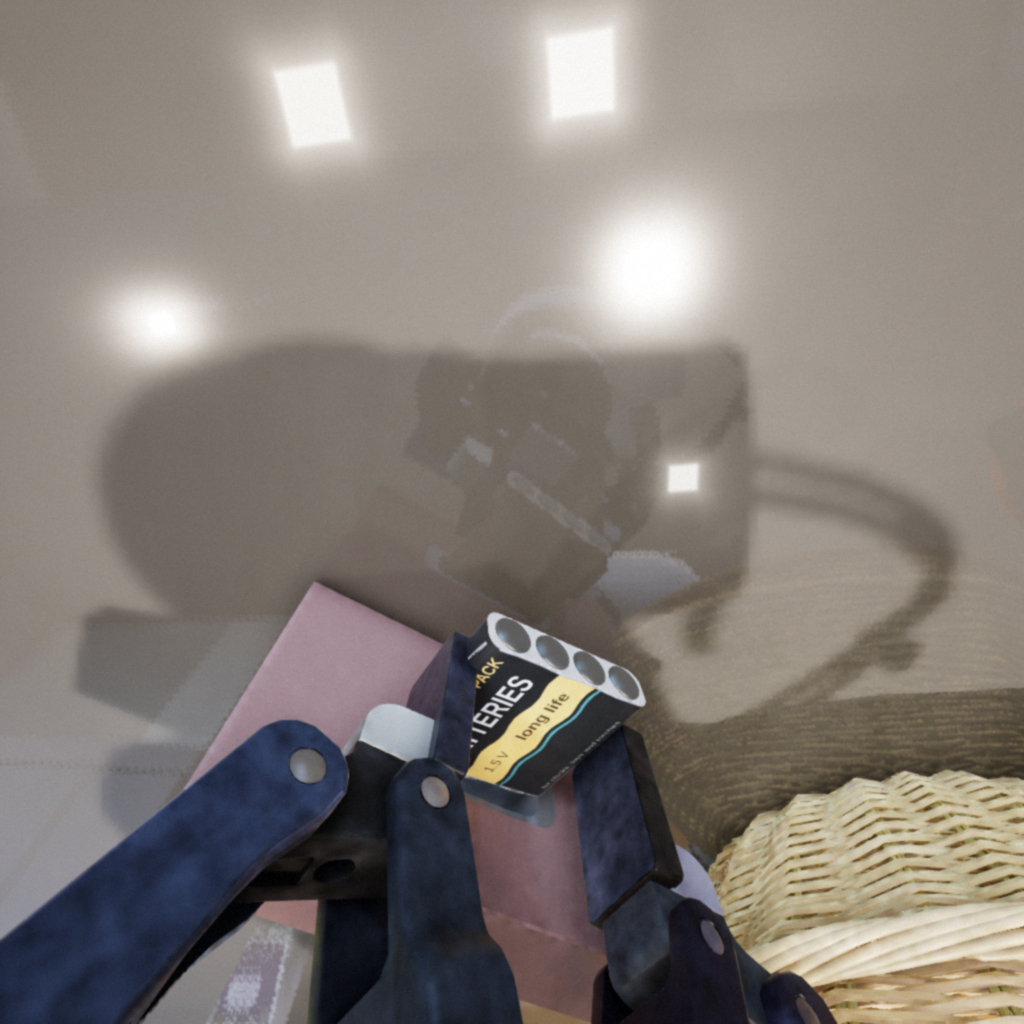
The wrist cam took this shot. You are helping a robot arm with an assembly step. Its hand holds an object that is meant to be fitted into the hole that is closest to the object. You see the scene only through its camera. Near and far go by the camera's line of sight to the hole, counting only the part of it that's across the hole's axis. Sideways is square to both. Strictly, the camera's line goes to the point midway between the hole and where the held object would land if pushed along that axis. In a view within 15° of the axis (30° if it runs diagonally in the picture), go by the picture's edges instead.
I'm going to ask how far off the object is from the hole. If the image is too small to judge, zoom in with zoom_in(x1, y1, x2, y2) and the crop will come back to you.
zoom_in(270, 600, 640, 970)
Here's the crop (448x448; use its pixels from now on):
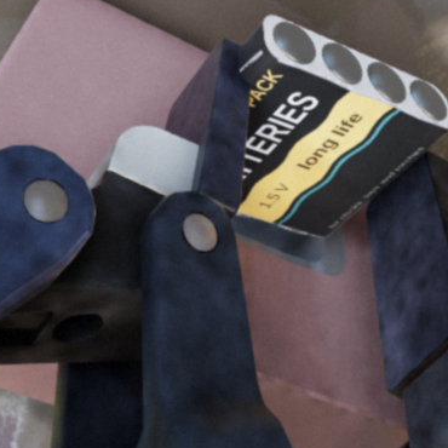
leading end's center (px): (244, 194)
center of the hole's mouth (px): (235, 204)
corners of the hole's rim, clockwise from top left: (146, 138), (324, 217), (324, 269), (132, 189)
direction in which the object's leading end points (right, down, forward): [-0.56, 0.73, 0.39]
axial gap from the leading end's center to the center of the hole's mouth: 1.9 mm
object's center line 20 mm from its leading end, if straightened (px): (294, 142)
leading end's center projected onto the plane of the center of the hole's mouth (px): (240, 199)
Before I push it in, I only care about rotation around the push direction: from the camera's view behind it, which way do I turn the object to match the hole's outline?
Clockwise
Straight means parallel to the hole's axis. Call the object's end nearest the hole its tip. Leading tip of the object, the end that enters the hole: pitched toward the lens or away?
Toward the lens
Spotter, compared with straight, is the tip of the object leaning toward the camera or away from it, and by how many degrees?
Toward the camera, 2°
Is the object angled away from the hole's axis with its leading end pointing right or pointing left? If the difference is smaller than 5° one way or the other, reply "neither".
neither
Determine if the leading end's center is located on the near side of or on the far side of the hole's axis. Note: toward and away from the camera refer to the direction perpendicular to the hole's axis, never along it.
far side
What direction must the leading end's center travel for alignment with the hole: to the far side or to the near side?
near side
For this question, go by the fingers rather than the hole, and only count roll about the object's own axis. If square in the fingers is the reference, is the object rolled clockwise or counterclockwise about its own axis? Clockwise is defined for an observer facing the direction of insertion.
counterclockwise
